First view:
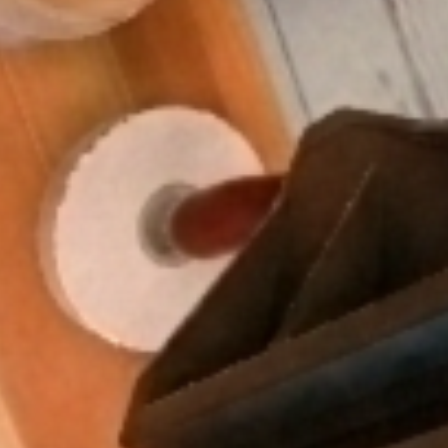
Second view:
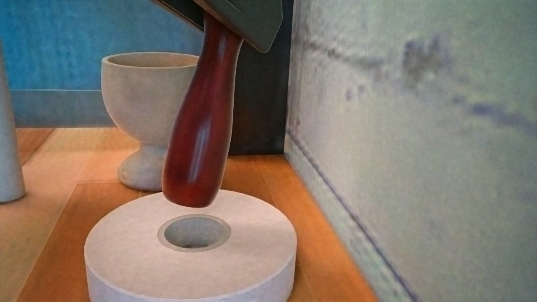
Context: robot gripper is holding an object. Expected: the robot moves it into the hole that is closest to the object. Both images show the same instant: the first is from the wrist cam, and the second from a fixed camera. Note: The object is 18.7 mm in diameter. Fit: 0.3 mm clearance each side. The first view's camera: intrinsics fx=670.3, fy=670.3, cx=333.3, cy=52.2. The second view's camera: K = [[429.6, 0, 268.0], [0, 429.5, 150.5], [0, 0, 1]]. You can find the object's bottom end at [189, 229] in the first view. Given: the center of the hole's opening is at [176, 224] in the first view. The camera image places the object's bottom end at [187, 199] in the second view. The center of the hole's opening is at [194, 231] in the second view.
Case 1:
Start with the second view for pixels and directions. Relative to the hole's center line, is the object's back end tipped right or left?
right
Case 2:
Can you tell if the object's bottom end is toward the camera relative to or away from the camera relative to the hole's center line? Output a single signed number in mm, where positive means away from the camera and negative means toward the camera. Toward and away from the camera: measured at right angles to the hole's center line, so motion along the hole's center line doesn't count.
0
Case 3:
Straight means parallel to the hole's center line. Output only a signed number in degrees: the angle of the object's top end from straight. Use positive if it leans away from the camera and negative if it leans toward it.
9
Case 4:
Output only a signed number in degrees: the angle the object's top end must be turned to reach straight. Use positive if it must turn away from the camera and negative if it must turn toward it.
-9
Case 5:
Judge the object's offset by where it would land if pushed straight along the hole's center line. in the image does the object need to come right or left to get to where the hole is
right
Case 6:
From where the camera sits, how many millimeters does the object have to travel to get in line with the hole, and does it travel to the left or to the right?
2 mm, to the right
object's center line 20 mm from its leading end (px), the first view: [237, 214]
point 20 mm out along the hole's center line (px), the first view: [212, 229]
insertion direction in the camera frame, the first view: [-0.64, 0.13, 0.76]
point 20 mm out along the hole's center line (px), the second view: [193, 175]
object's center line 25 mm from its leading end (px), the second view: [204, 122]
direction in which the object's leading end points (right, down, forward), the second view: [-0.24, 0.96, 0.15]
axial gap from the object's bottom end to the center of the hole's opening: 12 mm
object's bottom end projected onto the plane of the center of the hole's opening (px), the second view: [188, 231]
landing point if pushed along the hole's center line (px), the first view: [169, 226]
